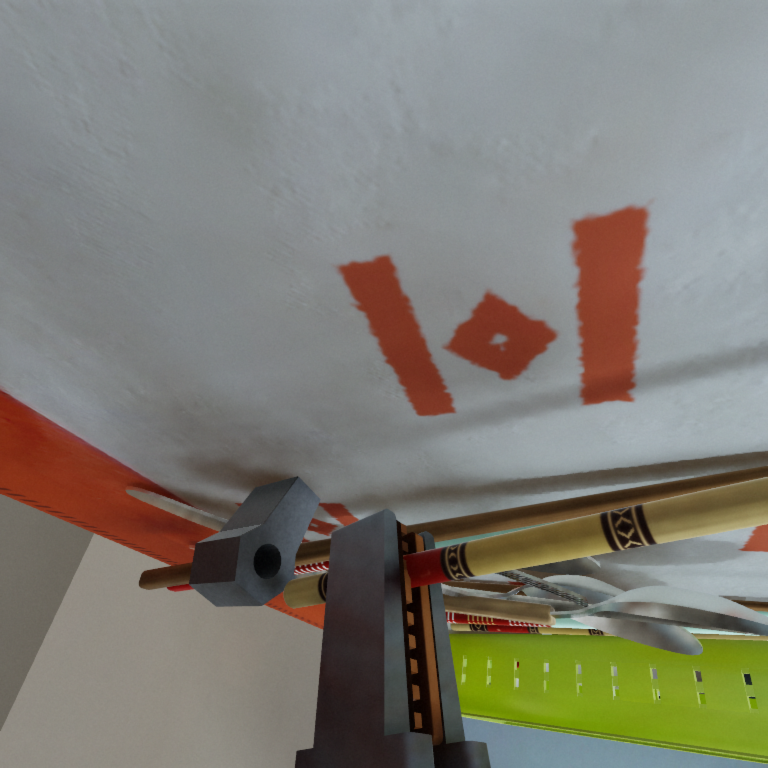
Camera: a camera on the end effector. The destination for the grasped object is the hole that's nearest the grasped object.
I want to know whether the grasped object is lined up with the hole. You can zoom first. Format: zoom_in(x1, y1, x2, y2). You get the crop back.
zoom_in(220, 510, 410, 700)
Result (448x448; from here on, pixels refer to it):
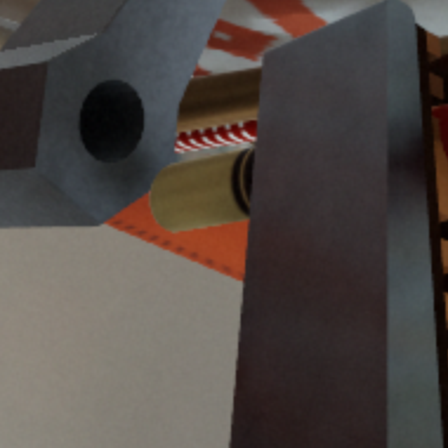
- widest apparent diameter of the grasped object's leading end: 69 px
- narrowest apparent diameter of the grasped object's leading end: 48 px
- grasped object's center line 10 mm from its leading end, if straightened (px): (233, 196)
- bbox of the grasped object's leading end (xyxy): [144, 165, 193, 233]
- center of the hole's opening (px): (112, 120)
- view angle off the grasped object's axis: 42.0 deg
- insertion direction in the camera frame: [-0.75, 0.28, 0.60]
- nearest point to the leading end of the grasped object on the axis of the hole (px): (138, 117)
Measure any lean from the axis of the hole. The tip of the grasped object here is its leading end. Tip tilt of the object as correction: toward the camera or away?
As correction, the tip should be tilted 3.3° away from the camera.
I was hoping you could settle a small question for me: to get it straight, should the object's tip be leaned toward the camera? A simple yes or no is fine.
No
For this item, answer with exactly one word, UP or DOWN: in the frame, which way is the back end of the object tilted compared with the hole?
UP
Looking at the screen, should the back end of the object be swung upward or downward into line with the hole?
downward
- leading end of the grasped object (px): (169, 198)
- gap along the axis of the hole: 4.5 mm
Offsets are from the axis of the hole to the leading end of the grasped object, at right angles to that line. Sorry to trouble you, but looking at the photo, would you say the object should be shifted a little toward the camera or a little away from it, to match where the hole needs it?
toward
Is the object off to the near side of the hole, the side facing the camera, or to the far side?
far
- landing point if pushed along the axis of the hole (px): (142, 199)
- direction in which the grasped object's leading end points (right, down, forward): [-0.78, 0.36, 0.52]
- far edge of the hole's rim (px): (144, 119)
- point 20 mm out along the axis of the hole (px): (237, 107)
